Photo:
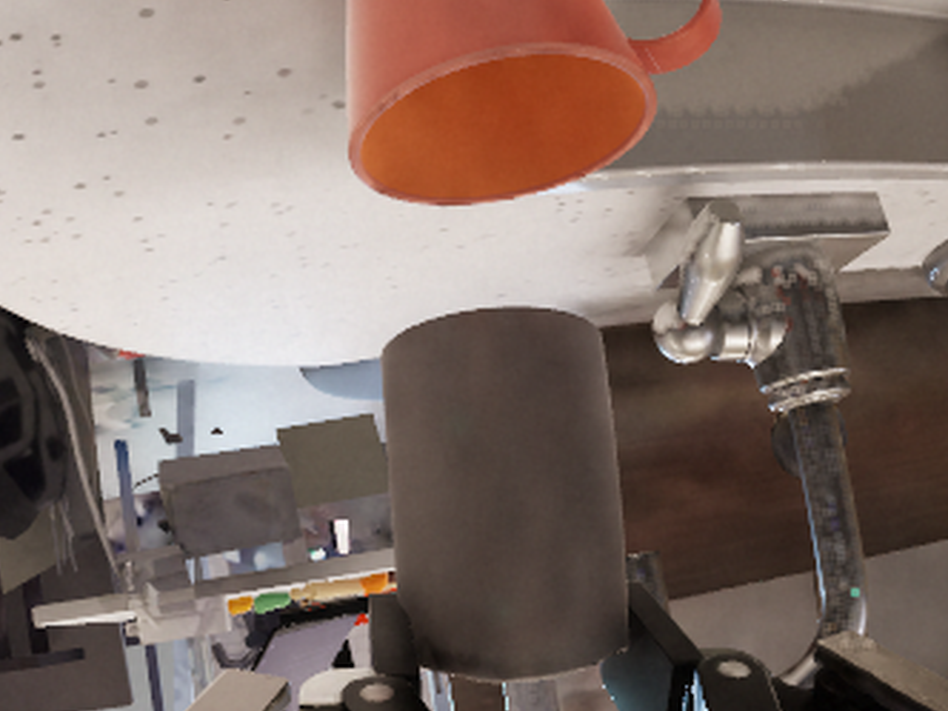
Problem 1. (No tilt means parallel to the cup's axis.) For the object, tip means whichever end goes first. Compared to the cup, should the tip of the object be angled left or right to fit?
Left.
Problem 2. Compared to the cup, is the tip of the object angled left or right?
Right.
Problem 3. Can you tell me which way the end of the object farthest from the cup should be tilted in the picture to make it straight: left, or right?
Right
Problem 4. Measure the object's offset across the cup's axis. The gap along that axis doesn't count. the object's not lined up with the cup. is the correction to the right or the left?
to the right
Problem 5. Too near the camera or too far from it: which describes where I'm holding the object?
Too far from it.
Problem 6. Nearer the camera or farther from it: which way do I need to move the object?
Nearer the camera.
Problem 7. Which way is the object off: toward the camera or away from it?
Away from the camera, 17.9 mm.
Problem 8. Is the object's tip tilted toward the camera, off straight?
No.
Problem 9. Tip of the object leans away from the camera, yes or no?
Yes
